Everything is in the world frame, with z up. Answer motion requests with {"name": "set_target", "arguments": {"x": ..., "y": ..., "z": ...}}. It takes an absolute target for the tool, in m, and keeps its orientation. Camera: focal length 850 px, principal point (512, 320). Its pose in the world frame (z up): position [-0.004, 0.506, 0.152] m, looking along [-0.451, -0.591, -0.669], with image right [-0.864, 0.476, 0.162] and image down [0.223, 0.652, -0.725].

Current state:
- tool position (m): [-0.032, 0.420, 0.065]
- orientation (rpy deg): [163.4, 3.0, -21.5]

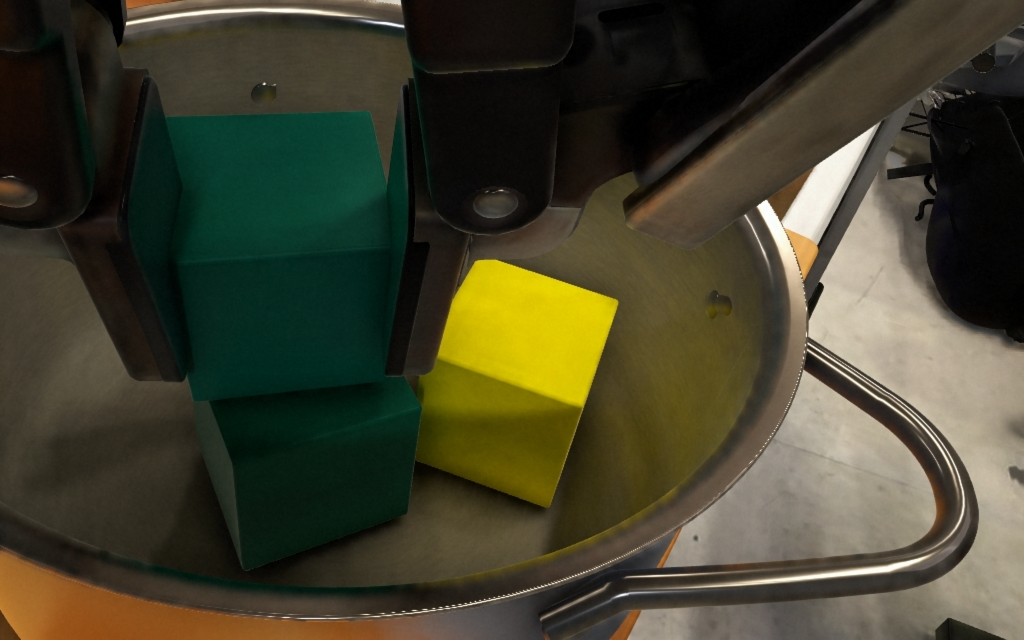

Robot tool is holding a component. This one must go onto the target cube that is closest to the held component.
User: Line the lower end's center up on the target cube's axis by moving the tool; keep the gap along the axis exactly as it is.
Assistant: {"name": "set_target", "arguments": {"x": -0.031, "y": 0.428, "z": 0.065}}

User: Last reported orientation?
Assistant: [163.4, 3.0, -21.5]

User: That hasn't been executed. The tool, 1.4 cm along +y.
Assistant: {"name": "set_target", "arguments": {"x": -0.032, "y": 0.434, "z": 0.065}}
